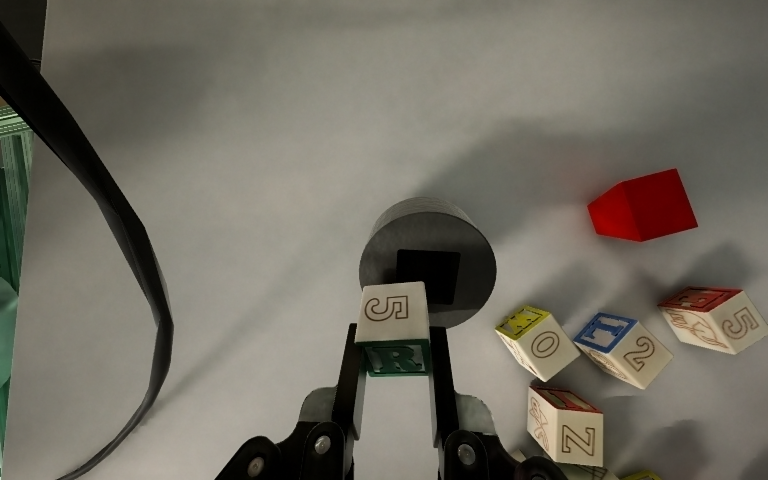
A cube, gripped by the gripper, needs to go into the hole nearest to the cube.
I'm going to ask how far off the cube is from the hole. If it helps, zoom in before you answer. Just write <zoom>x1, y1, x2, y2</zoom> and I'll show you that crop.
<zoom>300, 160, 510, 370</zoom>
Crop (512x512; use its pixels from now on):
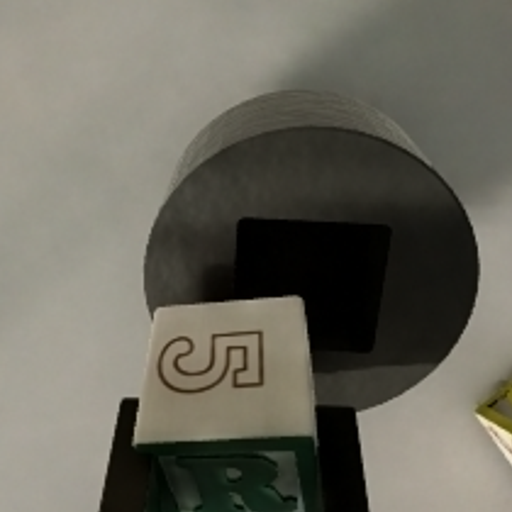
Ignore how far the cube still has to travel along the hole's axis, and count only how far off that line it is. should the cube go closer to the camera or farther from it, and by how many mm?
closer to the camera, 10.2 mm
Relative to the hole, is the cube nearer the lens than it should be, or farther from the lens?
Farther
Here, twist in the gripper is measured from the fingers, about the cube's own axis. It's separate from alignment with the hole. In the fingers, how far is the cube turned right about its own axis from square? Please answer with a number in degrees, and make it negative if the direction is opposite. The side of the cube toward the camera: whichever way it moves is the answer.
-8.2
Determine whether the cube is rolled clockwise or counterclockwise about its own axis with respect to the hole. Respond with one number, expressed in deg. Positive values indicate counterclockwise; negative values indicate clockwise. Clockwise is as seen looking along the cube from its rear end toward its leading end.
10.9
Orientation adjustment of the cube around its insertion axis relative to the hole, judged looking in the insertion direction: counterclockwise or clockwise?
clockwise
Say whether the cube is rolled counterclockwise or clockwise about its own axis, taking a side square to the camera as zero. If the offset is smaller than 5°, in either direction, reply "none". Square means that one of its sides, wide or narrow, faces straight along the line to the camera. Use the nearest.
counterclockwise
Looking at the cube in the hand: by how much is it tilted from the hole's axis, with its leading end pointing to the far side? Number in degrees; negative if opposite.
-15.2
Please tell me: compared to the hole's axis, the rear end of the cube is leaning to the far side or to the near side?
far side
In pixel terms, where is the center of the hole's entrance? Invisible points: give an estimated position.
(307, 287)
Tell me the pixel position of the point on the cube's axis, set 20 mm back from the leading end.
(235, 433)
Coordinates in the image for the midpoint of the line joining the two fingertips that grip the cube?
(236, 433)
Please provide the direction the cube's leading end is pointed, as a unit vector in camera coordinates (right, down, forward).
[0.07, -0.60, 0.80]
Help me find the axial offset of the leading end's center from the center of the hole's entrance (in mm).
6.9
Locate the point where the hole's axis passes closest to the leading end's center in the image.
(310, 304)
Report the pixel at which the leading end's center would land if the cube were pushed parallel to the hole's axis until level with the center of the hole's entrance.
(238, 330)
